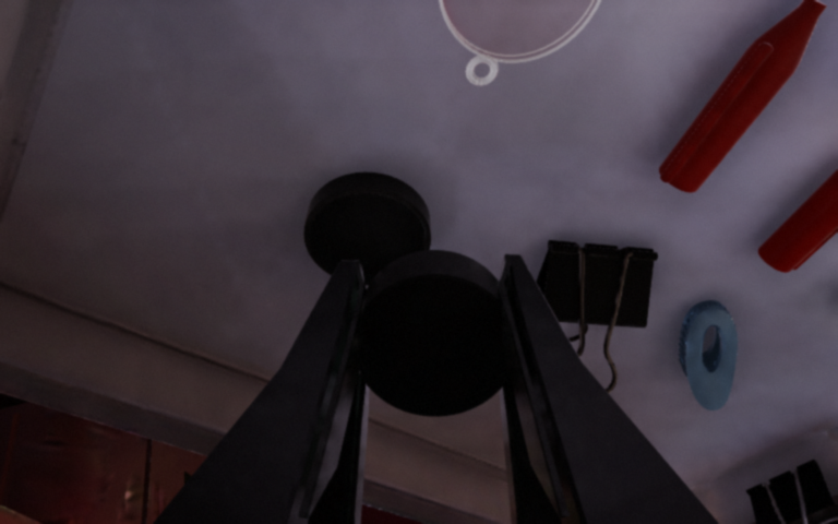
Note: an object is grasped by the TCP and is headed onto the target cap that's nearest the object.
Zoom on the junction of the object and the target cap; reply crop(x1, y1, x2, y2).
crop(210, 20, 700, 510)
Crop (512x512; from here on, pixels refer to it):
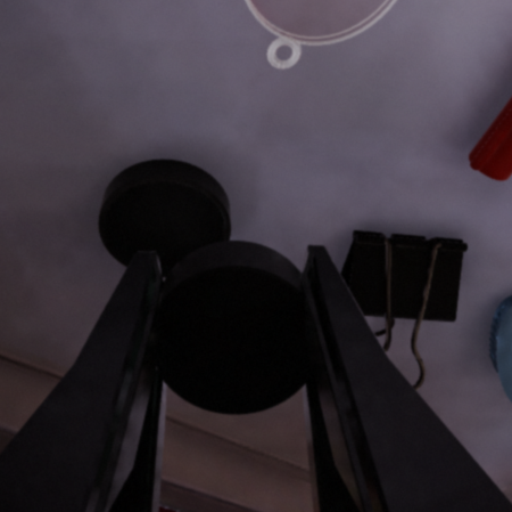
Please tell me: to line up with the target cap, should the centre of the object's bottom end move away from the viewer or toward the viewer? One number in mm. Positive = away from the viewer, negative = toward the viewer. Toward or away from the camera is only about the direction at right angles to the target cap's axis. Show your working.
Leading end at [234, 311], target cap at [164, 231]
Gap along the axis ≈ 26.3 mm
Pushed straight on, it lands at [230, 227]
Its miss has a component of 4.7 px toward the viewer
Scale that way ≈ 3.25 px/mm
Offset = 4.7 / 3.25 = 1.4 mm
Answer: 1.4
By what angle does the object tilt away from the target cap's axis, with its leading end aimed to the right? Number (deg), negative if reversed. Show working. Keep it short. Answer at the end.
Leading end at [234, 311]
10 mm back along its center line: [234, 337]
If it were straight, that would be at [236, 351]
The difference has a component of 2.8 px to the left
At about 5.3 px/mm, that's 2.8 / 5.3 = 0.5 mm
Its tail end leans asin(0.5 / 10) = 3° that way, so its leading end points to the right
Answer: 3
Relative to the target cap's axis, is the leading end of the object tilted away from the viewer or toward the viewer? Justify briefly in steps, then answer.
If it were straight, the object would be seen about 48° from end-on
It's seen about 28° from end-on
Its tail end leans 48 - 28 = 20° toward the viewer, so its leading end points away from the viewer
Answer: Away
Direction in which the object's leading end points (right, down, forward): [0.02, -0.38, 0.92]
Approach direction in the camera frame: [-0.02, -0.68, 0.74]
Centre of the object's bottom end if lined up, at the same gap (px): [158, 315]
